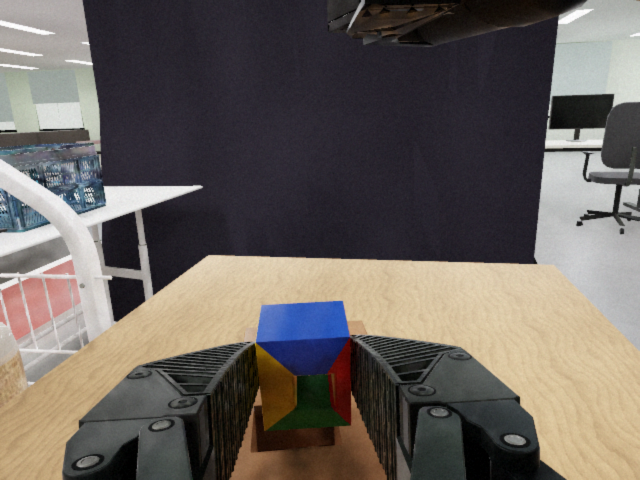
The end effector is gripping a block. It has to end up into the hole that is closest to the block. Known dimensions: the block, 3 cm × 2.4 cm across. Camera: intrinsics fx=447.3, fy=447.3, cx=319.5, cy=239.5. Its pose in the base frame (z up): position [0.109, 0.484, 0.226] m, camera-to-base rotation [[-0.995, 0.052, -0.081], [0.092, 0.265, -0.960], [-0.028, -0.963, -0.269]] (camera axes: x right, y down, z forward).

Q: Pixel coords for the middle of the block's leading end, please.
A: [307, 404]
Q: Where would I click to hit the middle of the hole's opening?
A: [295, 423]
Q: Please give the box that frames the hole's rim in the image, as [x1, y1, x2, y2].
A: [250, 399, 342, 452]
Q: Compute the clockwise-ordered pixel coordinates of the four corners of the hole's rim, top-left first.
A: [254, 405], [333, 399], [342, 444], [250, 452]
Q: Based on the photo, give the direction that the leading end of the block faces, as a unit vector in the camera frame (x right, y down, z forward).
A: [0.04, 0.93, 0.36]
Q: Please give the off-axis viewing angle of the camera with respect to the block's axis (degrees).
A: 49°
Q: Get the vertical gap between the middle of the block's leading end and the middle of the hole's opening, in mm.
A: 8.7 mm
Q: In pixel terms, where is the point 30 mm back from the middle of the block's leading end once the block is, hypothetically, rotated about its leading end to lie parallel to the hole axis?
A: [304, 330]
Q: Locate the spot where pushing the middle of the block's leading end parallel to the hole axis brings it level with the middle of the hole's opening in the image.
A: [308, 424]
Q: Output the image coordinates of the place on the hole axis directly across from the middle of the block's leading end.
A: [294, 403]
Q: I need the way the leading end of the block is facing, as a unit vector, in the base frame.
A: [-0.02, -0.09, -1.00]
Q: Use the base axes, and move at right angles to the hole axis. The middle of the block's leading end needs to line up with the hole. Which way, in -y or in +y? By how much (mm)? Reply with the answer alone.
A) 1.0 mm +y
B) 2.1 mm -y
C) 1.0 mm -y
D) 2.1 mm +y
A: C
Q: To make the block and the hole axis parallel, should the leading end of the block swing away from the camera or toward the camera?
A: Toward
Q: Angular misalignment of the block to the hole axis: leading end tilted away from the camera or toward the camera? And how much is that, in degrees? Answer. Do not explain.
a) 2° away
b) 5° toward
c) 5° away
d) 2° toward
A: c
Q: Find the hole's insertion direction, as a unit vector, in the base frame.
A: [0.00, 0.00, -1.00]
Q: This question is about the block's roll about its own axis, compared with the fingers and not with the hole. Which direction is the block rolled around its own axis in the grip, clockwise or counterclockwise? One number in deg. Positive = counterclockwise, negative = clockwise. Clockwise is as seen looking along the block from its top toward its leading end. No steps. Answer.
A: 0
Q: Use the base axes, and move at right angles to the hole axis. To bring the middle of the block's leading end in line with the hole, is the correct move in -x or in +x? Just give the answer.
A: +x
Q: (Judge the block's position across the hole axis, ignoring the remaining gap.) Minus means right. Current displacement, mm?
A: -4.8 mm
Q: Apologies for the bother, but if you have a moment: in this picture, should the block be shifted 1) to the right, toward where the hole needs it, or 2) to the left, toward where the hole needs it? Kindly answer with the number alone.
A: 2
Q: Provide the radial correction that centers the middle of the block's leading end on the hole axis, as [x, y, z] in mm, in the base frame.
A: [4.8, -1.0, 0.0]
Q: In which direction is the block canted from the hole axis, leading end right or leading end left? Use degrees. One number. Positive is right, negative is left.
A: +1
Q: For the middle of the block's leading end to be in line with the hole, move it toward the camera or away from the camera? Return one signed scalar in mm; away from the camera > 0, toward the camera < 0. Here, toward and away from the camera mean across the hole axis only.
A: +0.9
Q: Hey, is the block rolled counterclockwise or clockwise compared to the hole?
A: Clockwise
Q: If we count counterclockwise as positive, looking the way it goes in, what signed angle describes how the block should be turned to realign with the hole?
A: 3°
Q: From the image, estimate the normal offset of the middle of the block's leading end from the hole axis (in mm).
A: 4.9 mm
